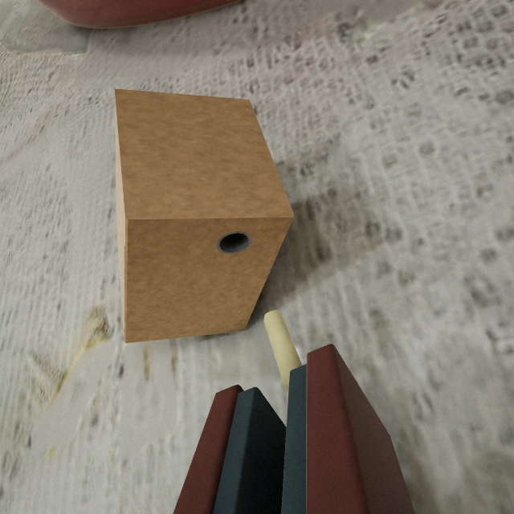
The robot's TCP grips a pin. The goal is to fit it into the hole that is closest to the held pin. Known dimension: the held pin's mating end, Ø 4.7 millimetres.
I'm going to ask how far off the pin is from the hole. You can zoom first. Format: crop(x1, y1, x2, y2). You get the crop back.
crop(120, 200, 330, 410)
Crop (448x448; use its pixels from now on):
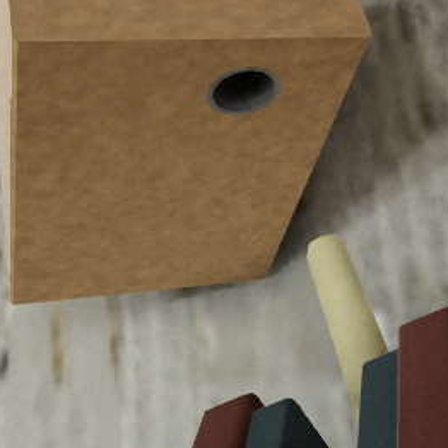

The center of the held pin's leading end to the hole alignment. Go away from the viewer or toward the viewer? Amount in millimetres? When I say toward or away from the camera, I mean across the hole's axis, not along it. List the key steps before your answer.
Leading end at (322, 240), hole at (243, 91)
Gap along the axis ≈ 15.6 mm
Pushed straight in, it lands at (280, 97)
Its miss has a component of 15.8 px away from the viewer
Scale that way ≈ 6.45 px/mm
Offset = 15.8 / 6.45 = 2.4 mm
So: toward, 2.4 mm

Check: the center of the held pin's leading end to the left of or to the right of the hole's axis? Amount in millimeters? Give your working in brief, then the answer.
Leading end at (322, 240), hole at (243, 91)
Gap along the axis ≈ 15.6 mm
Pushed straight in, it lands at (280, 97)
Its miss has a component of 33.3 px to the right
Scale that way ≈ 10.75 px/mm
Offset = 33.3 / 10.75 = 3.1 mm
So: right, 3.1 mm

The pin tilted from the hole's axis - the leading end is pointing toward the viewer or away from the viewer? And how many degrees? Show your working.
If it were straight, the pin would be seen about 63° from end-on
It's seen about 76° from end-on
Its back end leans 76 - 63 = 13° away from the viewer, so its leading end points toward the viewer
So: toward, 13°

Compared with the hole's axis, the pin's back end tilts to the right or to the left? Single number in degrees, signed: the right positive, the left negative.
4

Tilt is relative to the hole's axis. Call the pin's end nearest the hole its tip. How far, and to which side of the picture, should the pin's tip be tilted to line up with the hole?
4° to the right
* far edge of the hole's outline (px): (249, 109)
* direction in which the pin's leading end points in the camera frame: [-0.32, -0.87, 0.37]
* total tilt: 13°
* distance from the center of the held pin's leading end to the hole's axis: 4.0 mm
